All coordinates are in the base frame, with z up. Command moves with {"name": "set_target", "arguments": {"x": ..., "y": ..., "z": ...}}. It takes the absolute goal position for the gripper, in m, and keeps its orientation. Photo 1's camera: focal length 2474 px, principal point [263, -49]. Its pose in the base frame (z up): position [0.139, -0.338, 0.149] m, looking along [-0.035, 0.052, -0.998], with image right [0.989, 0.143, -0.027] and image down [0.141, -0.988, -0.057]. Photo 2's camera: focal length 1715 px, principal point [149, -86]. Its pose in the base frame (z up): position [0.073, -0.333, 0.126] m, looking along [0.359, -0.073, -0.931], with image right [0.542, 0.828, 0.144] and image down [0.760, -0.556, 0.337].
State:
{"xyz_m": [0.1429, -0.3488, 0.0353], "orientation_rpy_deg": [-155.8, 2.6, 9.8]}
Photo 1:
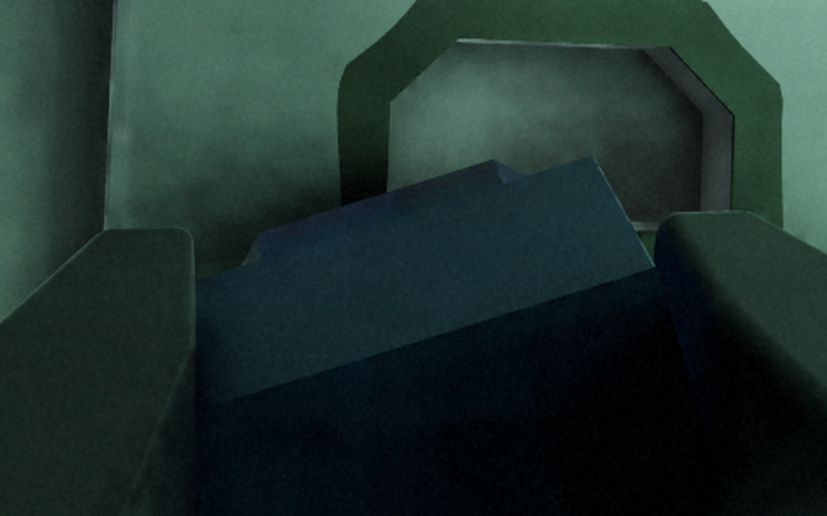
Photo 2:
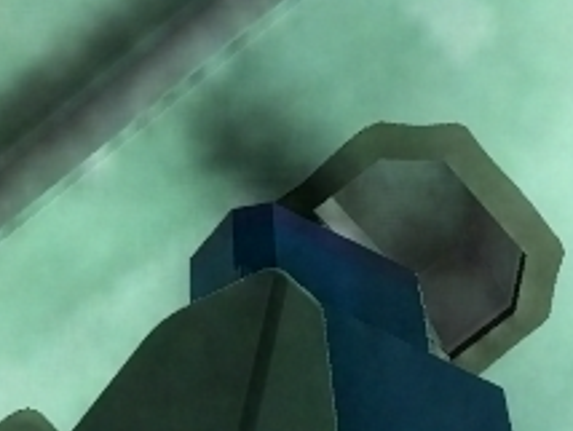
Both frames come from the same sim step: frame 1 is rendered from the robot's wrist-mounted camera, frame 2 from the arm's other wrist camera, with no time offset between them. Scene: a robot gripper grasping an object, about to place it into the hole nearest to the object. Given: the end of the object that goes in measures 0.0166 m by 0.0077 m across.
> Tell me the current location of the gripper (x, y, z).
[0.1429, -0.3488, 0.0353]
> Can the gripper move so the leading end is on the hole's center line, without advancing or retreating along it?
{"name": "set_target", "arguments": {"x": 0.1510, "y": -0.3410, "z": 0.0353}}
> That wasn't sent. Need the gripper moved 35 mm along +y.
{"name": "set_target", "arguments": {"x": 0.1429, "y": -0.3138, "z": 0.0353}}
